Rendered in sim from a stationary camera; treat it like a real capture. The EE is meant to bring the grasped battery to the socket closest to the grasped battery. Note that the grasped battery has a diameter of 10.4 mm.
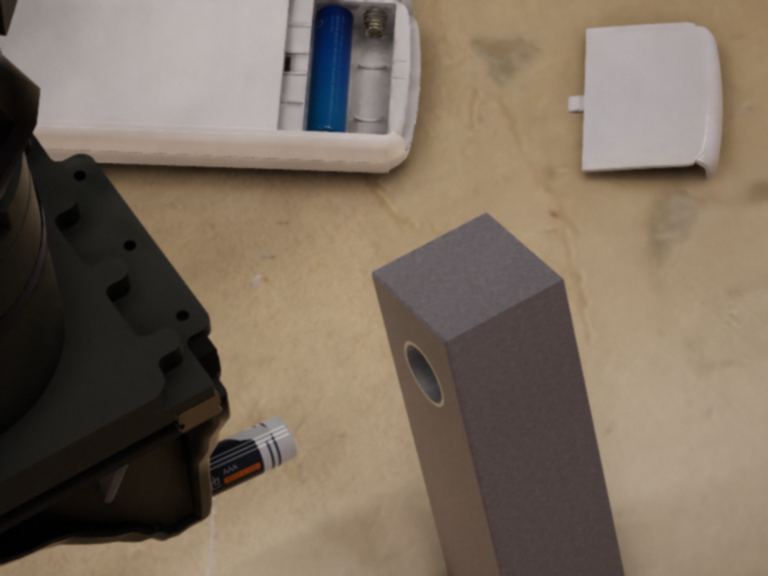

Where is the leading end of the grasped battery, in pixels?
(286,436)

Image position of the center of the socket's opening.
(423,374)

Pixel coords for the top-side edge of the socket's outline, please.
(408,345)

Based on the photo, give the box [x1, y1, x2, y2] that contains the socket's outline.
[406, 344, 441, 403]

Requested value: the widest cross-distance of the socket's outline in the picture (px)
65 px

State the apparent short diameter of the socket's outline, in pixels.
19 px

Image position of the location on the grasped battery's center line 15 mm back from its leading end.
(227,464)

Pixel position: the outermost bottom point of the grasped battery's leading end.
(296,458)

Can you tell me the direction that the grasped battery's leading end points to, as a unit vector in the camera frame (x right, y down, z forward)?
[0.85, -0.38, 0.35]

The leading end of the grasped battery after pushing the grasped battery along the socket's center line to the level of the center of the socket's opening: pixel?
(411,370)

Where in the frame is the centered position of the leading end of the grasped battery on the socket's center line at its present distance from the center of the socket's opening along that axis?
(298,441)

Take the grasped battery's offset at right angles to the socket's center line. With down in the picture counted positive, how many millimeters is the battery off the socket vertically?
-2.1 mm

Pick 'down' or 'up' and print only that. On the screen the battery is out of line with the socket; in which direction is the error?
up

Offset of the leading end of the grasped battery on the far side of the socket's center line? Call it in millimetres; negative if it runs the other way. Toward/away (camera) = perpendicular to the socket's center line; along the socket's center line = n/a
7.2

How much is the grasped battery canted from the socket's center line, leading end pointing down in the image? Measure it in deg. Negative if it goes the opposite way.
3.2

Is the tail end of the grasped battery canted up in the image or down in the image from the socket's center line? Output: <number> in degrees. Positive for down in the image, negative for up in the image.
-3.2

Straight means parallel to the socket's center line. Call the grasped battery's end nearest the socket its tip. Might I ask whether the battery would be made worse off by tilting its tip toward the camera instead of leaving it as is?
No

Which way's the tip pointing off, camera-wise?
Away from the camera.
